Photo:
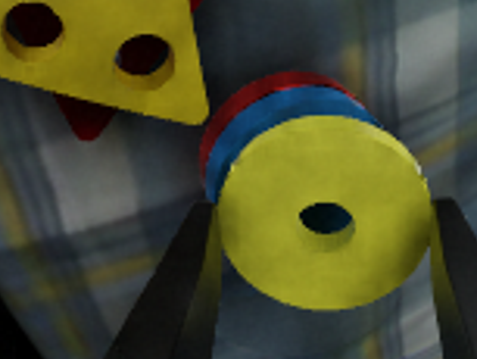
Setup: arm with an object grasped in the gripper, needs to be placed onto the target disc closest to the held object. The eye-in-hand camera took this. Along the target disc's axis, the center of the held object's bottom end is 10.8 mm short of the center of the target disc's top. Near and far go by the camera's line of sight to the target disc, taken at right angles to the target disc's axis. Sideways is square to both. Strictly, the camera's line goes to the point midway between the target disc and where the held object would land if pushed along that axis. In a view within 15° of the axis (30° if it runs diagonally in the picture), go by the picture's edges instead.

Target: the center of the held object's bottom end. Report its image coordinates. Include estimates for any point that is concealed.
(325, 209)
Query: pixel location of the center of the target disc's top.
(306, 185)
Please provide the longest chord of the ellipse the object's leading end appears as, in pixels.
205
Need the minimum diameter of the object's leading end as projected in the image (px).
176
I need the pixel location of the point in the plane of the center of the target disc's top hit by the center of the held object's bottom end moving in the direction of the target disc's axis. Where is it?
(306, 183)
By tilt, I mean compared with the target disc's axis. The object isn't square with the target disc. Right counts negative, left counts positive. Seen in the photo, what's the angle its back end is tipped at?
18°
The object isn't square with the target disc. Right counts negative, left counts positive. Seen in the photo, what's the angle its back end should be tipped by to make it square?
-18°
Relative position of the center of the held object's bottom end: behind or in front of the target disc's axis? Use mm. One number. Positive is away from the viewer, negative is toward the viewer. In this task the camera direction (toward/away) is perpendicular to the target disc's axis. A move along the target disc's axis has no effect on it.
-0.7
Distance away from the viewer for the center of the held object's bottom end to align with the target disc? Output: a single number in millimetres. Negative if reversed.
0.7
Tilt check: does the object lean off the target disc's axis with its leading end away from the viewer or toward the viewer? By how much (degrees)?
21° away
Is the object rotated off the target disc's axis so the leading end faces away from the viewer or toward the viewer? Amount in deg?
21° away
